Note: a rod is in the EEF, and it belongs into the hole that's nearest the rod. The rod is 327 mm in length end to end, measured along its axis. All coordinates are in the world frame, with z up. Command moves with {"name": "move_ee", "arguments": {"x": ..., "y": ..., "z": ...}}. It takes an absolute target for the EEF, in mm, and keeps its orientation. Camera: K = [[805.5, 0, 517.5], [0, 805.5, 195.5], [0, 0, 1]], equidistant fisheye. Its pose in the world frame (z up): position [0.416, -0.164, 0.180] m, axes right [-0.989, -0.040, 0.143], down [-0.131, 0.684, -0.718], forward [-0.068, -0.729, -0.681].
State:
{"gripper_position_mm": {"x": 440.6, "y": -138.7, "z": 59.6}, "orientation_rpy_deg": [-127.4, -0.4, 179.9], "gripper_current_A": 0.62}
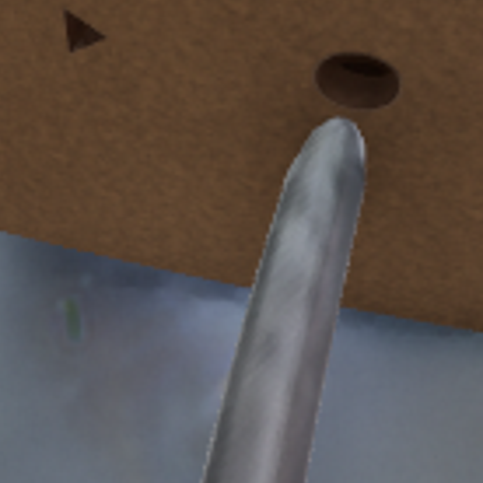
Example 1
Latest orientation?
[-127.4, -0.4, 179.9]
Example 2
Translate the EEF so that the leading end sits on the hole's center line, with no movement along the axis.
{"name": "move_ee", "arguments": {"x": 440.3, "y": -138.7, "z": 60.1}}
